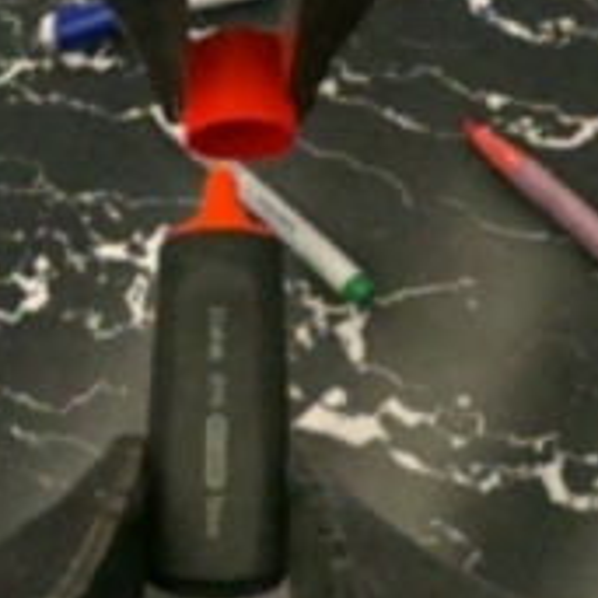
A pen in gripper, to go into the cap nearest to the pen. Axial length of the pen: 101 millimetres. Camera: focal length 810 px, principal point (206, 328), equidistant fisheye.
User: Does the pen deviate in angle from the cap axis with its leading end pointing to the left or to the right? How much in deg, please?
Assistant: right, 1°
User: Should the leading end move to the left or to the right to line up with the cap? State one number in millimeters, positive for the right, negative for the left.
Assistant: 4
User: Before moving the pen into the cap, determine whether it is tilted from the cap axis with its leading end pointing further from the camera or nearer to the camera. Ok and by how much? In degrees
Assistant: further, 10°
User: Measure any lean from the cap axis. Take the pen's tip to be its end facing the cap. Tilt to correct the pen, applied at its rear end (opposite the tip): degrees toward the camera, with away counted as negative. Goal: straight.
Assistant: -10°
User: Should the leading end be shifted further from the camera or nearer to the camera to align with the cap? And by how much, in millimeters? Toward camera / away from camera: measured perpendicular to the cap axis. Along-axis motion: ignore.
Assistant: nearer, 2 mm
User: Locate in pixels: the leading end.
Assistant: (222, 165)
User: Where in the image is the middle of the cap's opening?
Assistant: (239, 140)
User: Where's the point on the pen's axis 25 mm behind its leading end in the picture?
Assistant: (220, 244)
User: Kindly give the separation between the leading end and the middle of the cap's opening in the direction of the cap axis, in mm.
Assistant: 6 mm
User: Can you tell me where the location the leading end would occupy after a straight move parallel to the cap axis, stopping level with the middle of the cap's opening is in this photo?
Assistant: (221, 145)
